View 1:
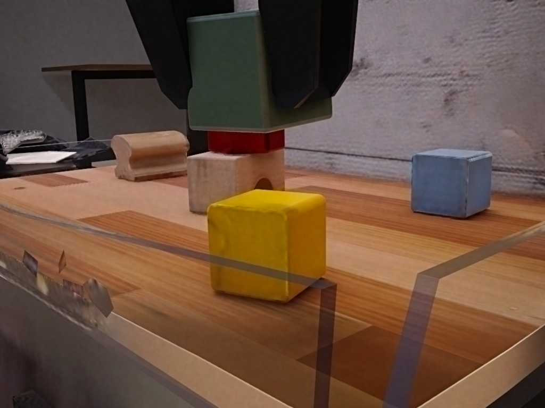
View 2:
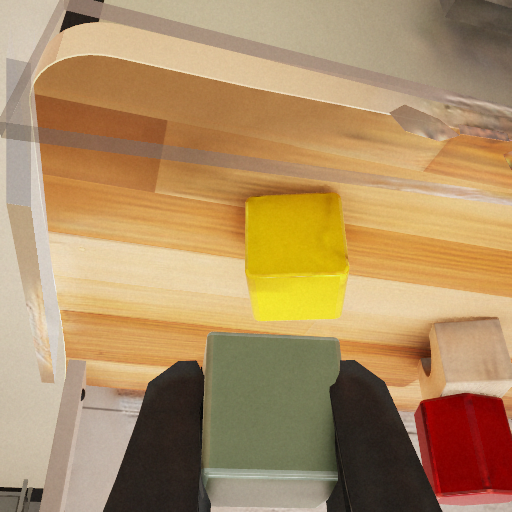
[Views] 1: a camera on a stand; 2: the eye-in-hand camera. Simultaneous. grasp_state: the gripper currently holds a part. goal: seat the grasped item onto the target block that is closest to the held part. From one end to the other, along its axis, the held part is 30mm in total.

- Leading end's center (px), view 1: [261, 125]
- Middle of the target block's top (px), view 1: [267, 198]
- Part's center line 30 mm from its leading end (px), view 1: [254, 14]
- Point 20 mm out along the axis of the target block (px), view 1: [266, 137]
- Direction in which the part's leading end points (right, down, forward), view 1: [0.06, 0.96, 0.26]
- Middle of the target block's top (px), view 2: [297, 300]
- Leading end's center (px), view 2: [264, 359]
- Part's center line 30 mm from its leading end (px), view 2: [267, 493]
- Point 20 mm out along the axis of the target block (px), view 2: [301, 364]
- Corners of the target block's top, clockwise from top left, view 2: [246, 277], [349, 273], [341, 320], [254, 323]
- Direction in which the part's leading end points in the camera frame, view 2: [-0.01, -0.81, 0.59]
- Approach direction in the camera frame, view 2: [-0.01, -0.85, 0.53]
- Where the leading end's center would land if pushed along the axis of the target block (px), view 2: [263, 268]
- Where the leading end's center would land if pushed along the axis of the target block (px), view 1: [263, 212]
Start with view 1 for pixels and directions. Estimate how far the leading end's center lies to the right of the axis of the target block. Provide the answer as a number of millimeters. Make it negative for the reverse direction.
-1
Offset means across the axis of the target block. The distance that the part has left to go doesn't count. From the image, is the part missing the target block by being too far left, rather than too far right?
Yes
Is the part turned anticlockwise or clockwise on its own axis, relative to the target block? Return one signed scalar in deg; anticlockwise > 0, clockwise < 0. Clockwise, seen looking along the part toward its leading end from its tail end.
-12
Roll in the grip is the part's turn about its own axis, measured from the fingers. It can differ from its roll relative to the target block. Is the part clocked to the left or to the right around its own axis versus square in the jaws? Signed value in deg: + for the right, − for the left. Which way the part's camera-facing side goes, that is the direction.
-9
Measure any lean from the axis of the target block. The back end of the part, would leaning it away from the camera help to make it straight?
Yes
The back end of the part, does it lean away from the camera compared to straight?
No
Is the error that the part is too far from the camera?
No
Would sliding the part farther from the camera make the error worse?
No
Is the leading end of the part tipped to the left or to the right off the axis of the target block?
Right
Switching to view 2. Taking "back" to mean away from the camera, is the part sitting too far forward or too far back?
too far forward
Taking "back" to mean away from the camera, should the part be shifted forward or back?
back
